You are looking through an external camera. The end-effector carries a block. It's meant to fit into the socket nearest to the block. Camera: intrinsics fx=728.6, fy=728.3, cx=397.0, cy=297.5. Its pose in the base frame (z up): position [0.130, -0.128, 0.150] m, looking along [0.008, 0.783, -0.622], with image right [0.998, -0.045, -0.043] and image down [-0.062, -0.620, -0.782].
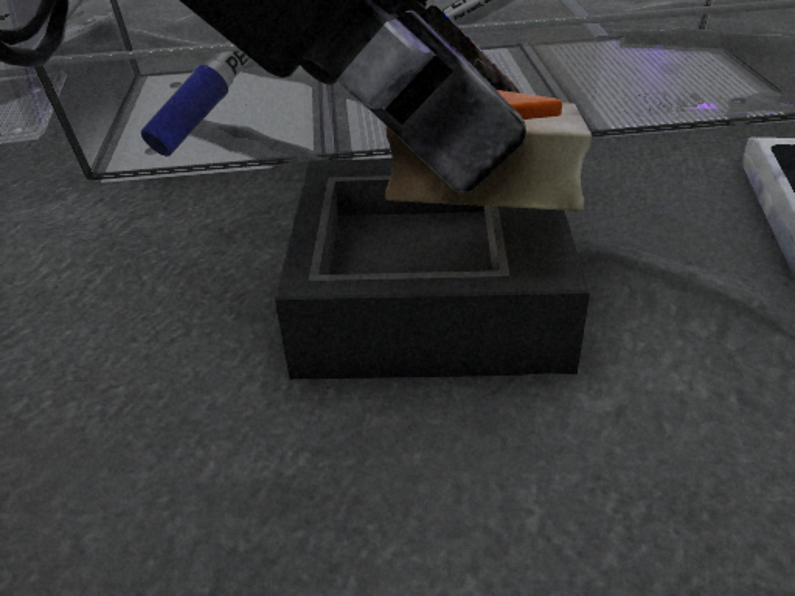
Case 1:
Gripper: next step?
Swing the block's upper end 3 degrees to the left and 16 degrees nearer to the camera, pivoting on its leading end. Roll it 7 degrees anticlockwise, as seen from its upper end. Shift the block 22.0 mm to the left and 10.5 mm further from the camera. Then push it straight in.
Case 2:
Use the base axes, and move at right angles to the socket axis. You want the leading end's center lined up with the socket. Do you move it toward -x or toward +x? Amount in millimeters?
-x, 20.9 mm
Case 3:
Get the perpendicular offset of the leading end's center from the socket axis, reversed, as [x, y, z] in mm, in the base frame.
[-20.9, 12.6, 0.0]
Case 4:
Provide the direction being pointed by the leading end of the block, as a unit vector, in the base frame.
[-0.07, -0.26, -0.96]
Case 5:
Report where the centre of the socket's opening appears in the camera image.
(409, 221)
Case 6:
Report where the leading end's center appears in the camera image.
(485, 181)
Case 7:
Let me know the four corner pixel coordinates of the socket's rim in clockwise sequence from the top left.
(334, 181), (485, 176), (499, 270), (318, 274)
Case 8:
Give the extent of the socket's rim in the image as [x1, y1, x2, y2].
[318, 176, 499, 274]
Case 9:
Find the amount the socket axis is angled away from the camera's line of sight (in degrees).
57 degrees
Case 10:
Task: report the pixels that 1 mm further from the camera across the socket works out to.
1.8
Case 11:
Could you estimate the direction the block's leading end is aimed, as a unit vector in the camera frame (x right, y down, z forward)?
[-0.02, 0.92, 0.39]
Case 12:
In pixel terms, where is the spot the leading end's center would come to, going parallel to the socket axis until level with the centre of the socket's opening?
(483, 240)
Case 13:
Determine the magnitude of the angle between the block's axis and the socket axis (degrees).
16 degrees
